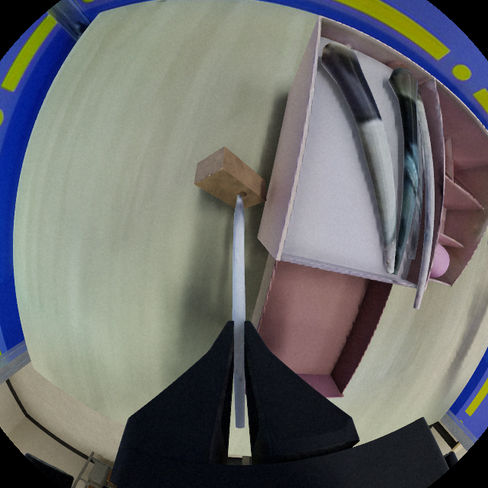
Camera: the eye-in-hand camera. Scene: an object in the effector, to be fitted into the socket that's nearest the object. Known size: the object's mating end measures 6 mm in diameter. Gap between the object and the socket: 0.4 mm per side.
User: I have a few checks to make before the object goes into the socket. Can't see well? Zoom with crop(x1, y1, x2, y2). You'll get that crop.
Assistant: crop(180, 150, 280, 250)
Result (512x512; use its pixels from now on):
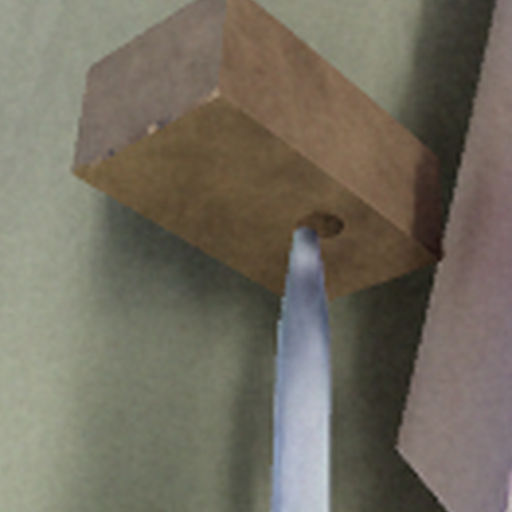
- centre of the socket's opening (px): (320, 225)
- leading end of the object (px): (305, 235)
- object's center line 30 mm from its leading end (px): (304, 434)
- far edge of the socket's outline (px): (320, 238)
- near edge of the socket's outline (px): (320, 212)
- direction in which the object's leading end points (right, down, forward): [0.00, -0.91, 0.42]
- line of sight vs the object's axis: 52°
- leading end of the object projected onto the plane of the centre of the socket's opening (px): (306, 194)

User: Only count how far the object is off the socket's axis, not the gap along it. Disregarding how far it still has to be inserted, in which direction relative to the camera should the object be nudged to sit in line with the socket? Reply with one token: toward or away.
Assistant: away

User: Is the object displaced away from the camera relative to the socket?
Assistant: No

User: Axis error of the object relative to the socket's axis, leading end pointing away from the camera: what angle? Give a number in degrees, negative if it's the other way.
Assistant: 6

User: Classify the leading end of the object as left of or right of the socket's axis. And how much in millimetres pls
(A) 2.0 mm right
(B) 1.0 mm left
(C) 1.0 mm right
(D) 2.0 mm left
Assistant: D
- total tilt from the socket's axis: 6°
